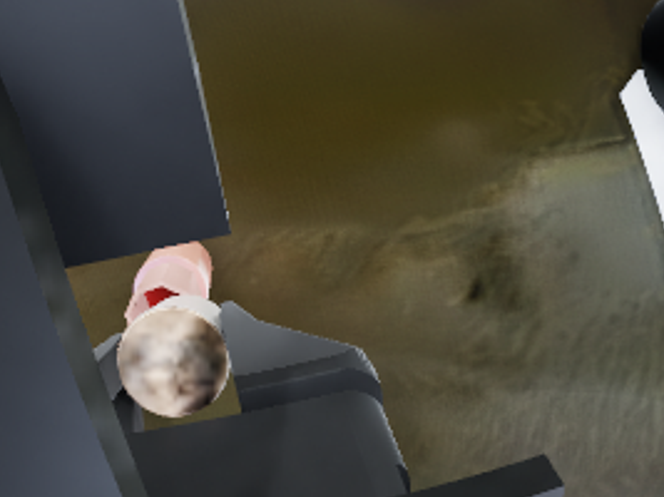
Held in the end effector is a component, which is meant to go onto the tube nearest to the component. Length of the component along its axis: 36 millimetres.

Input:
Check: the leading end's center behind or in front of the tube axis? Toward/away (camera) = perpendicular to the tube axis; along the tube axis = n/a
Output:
behind
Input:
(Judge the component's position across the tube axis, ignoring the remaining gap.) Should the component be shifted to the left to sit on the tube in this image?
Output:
Yes
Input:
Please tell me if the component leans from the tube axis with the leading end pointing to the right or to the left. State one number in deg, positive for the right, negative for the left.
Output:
4
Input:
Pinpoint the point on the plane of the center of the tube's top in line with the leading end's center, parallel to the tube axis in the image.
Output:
[188, 334]
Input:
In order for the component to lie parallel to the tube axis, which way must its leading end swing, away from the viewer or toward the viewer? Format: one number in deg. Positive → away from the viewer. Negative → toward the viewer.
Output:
-8
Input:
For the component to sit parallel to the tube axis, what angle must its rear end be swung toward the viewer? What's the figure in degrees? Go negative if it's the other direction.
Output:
-8
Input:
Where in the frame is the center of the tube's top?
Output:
[160, 316]
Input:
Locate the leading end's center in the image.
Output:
[187, 340]
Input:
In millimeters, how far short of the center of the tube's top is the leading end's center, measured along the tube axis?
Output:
Hard to tell from this far: roughly 0 to 16 mm. A closer look would help.
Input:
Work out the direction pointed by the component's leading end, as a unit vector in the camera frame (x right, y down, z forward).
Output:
[0.05, 0.07, 1.00]
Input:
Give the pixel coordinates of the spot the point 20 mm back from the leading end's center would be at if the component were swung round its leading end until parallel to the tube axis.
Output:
[182, 363]
